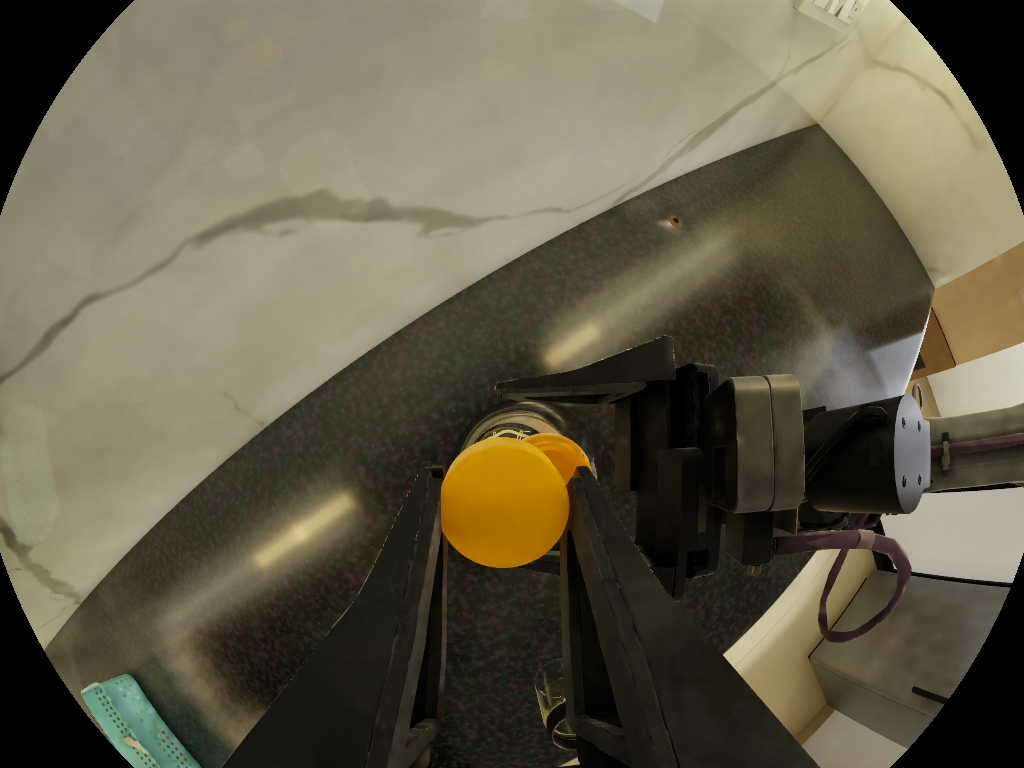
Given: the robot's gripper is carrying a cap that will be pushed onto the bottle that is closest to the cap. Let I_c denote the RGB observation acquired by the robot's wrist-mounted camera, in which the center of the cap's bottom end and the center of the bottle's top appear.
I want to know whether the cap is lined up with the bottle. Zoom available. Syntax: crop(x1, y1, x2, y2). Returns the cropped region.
crop(340, 340, 640, 640)
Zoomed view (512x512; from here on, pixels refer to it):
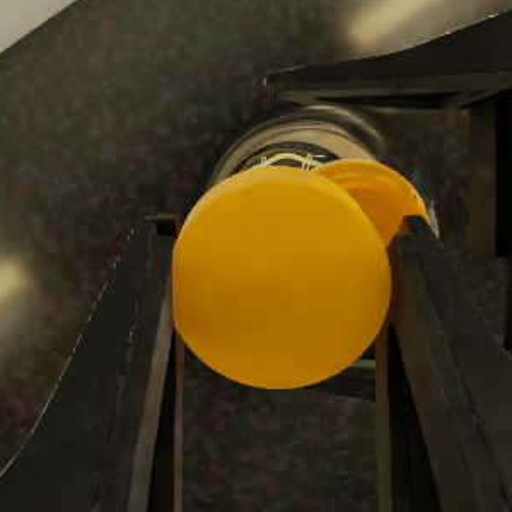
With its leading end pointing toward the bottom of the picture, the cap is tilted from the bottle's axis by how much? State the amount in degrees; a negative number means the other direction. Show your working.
Leading end at (276, 264)
10 mm back along its center line: (279, 286)
If it were straight, that would be at (279, 272)
The difference has a component of 14.0 px toward the bottom of the picture
At about 7.62 px/mm, that's 14.0 / 7.62 = 1.8 mm
Its rear end leans asin(1.8 / 10) = 10° that way, so its leading end points toward the top of the picture
Answer: -10
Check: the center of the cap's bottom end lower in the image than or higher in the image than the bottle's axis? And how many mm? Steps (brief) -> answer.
Leading end at (276, 264), bottle at (363, 242)
Gap along the axis ≈ 19.9 mm
Pushed straight on, it lands at (273, 254)
Its miss has a component of 11.3 px toward the bottom of the picture
Scale that way ≈ 5.62 px/mm
Offset = 11.3 / 5.62 = 2.0 mm
Answer: lower, 2.0 mm
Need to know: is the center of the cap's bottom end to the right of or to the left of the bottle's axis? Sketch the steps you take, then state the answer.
Leading end at (276, 264), bottle at (363, 242)
Gap along the axis ≈ 19.9 mm
Pushed straight on, it lands at (273, 254)
Its miss has a component of 89.9 px to the left
Scale that way ≈ 5.68 px/mm
Offset = 89.9 / 5.68 = 15.8 mm
Answer: left
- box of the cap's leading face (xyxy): [176, 165, 376, 356]
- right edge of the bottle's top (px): (431, 239)
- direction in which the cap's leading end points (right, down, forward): [-0.06, 0.02, 1.00]
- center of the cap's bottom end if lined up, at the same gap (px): (385, 249)
